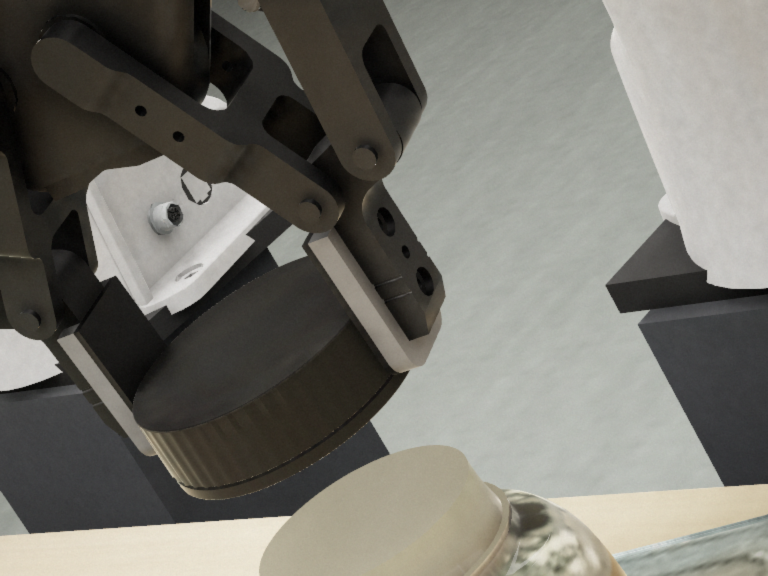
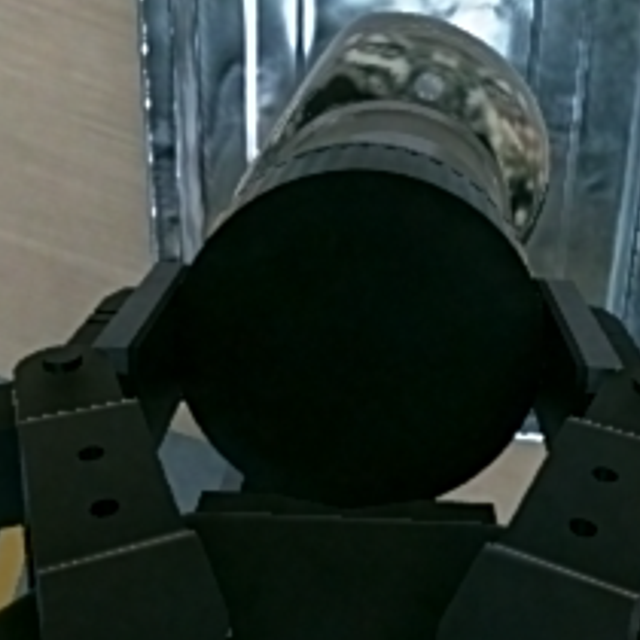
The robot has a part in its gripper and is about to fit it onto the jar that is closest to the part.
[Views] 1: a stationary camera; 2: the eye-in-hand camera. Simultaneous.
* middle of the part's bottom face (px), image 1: (297, 404)
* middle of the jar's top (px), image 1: (362, 517)
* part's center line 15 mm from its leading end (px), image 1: (261, 352)
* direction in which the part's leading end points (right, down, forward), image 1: [0.51, 0.77, 0.37]
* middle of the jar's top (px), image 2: (382, 246)
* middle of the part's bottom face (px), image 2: (363, 303)
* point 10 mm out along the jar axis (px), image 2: (381, 265)
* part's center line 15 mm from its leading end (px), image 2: (360, 339)
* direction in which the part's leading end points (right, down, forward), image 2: [0.01, -0.22, 0.97]
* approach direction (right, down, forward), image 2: [0.03, -0.30, 0.95]
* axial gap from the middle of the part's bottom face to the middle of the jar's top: 34 mm
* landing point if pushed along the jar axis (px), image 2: (369, 232)
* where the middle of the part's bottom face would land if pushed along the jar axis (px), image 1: (369, 522)

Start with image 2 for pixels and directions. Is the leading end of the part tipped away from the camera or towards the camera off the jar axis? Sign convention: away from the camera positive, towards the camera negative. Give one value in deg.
5

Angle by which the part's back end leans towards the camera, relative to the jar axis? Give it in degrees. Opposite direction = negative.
5

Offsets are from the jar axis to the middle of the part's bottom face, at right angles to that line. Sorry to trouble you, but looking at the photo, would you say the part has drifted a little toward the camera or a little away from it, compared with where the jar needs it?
toward

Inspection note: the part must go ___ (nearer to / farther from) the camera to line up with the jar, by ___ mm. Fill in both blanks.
Farther from, 3 mm
